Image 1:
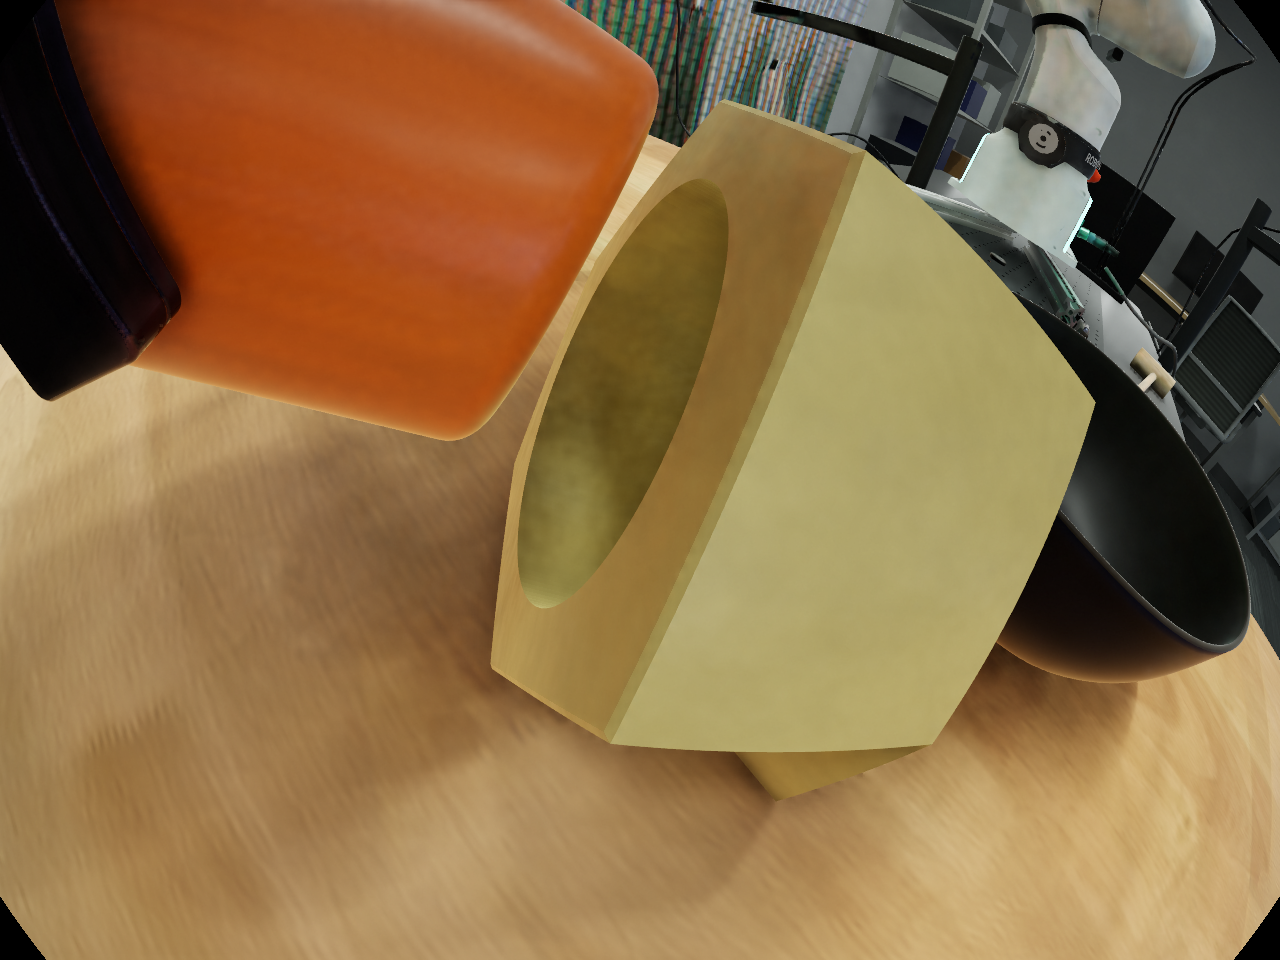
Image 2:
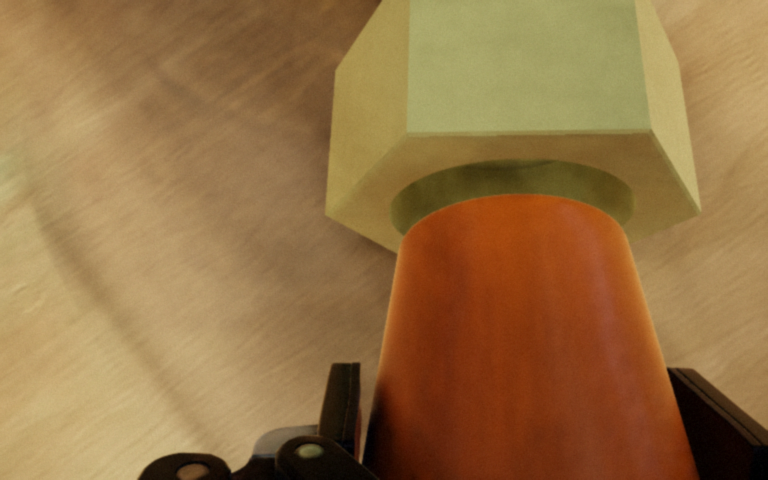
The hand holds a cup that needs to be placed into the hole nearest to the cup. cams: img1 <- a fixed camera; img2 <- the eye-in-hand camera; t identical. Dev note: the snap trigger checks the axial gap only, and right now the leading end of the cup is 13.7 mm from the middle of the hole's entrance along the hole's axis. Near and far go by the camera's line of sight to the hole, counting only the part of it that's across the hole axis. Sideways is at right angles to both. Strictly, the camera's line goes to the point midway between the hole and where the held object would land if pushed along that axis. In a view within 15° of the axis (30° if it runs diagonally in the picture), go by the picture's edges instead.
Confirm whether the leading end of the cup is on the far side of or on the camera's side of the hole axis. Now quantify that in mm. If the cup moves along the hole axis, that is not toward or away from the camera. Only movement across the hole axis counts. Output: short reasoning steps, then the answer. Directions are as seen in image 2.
Image 2: leading end at (509, 240), hole at (508, 216)
Image 1: leading end at (555, 255), hole at (595, 382)
Let g be the gap along the axis, d the offset away from image 2's camera, and s the offset to the right in image 2
s ≈ -0.1 mm
In image 2 it looks 6.4 mm out along the axis: 0.92 g + 0.4 d = 6.4
In image 1 it looks -14.2 mm across the axis (down is positive): 0.9 d + 0.43 s = -14.2
Solving: g = 13.8 mm, d = -15.7 mm
Final answer: camera's side, 15.7 mm
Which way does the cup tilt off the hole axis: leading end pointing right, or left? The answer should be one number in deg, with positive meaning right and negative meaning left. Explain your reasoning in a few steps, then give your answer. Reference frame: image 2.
Leading end at (509, 240)
50 mm back along its center line: (519, 441)
If it were straight, that would be at (516, 442)
The difference has a component of 3.2 px right
At about 4.47 px/mm, that's 3.2 / 4.47 = 0.7 mm
Its rear end leans asin(0.7 / 50) = 1° that way, so its leading end points left
Final answer: -1
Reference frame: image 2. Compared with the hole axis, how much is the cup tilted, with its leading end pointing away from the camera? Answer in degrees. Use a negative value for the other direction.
4
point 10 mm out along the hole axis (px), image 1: (535, 359)
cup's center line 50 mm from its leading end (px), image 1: (241, 128)
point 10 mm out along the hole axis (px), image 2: (509, 248)
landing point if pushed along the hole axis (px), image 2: (507, 192)
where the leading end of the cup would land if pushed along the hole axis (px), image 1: (643, 294)
